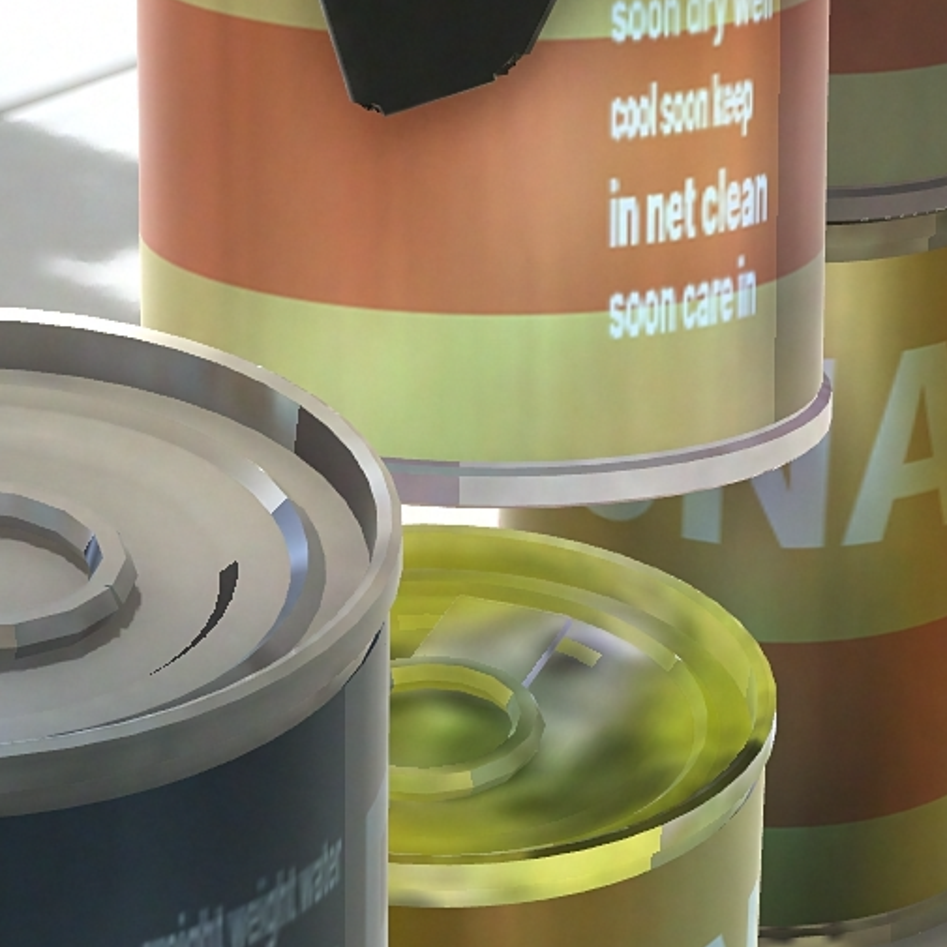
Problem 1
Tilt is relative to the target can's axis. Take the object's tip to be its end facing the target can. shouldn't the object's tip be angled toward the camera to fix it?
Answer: no
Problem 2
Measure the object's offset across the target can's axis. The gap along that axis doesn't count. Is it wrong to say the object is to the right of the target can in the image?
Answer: No
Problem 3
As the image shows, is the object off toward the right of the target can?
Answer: Yes
